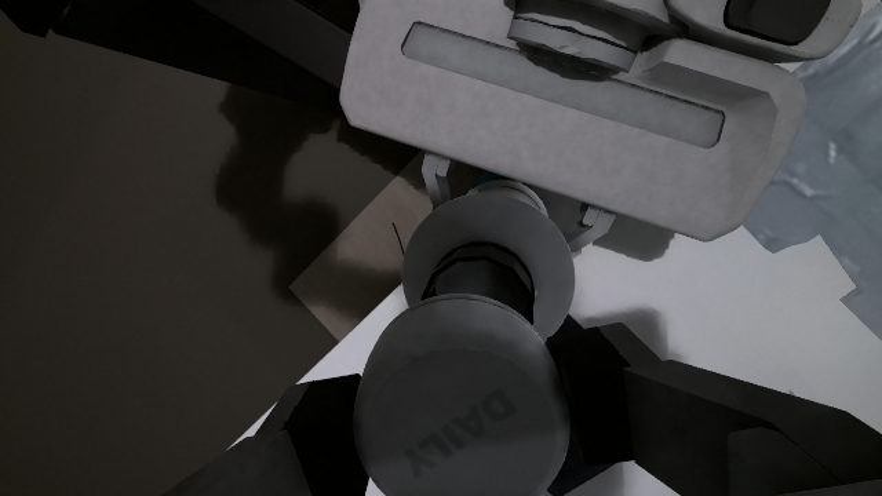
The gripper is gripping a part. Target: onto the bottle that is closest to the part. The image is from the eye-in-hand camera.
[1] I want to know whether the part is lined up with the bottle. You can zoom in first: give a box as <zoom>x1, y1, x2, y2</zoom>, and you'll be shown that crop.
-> <zoom>200, 136, 560, 496</zoom>
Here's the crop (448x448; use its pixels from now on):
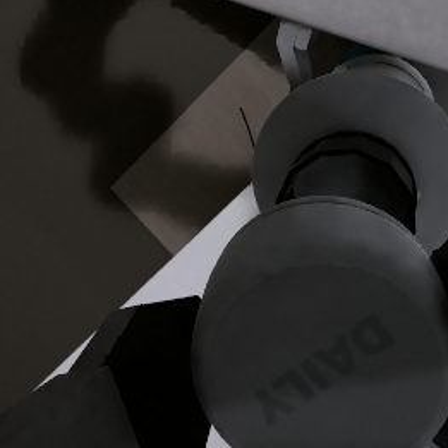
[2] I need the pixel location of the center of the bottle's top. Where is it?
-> (344, 216)
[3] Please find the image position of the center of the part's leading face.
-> (323, 304)
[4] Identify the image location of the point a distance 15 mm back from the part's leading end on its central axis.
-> (324, 358)
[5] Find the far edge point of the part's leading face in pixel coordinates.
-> (297, 403)
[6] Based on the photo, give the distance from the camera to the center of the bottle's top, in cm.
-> 11.7 cm
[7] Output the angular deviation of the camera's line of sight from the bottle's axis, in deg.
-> 22.3°
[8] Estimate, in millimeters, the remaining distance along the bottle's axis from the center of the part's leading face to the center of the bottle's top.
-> 34 mm
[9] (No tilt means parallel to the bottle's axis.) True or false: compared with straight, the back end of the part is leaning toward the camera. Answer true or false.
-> true
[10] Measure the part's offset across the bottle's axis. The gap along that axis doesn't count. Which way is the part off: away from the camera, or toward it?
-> away
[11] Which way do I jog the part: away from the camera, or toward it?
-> toward
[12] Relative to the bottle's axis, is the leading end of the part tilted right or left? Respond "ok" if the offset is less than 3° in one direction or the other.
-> Left
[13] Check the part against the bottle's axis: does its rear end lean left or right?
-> Right
